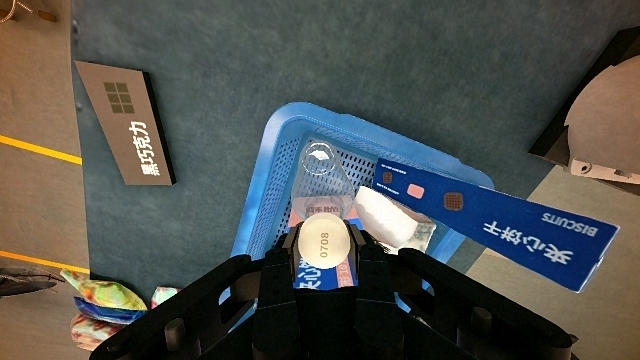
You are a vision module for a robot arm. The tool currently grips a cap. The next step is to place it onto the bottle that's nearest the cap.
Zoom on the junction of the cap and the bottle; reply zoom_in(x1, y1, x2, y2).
zoom_in(260, 200, 360, 300)
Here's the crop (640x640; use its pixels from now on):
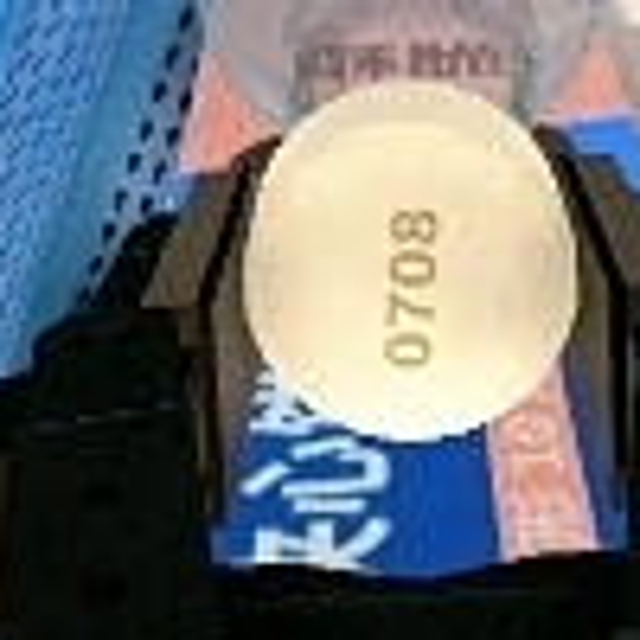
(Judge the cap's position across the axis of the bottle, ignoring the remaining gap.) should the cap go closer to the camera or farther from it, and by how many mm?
closer to the camera, 9.6 mm
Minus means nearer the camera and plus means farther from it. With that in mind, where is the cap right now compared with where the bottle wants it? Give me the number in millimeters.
+9.6 mm
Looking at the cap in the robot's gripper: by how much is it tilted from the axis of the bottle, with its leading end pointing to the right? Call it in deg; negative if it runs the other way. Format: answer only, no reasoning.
0
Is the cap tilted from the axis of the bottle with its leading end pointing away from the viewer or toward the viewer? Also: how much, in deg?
away, 13 deg
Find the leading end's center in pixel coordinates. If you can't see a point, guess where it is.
(408, 222)
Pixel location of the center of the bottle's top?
(415, 118)
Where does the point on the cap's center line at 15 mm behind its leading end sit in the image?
(411, 283)
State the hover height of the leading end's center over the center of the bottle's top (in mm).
7.0 mm
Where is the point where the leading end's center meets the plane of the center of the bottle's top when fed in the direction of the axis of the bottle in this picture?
(405, 186)
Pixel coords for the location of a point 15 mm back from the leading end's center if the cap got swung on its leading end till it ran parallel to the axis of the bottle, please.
(414, 309)
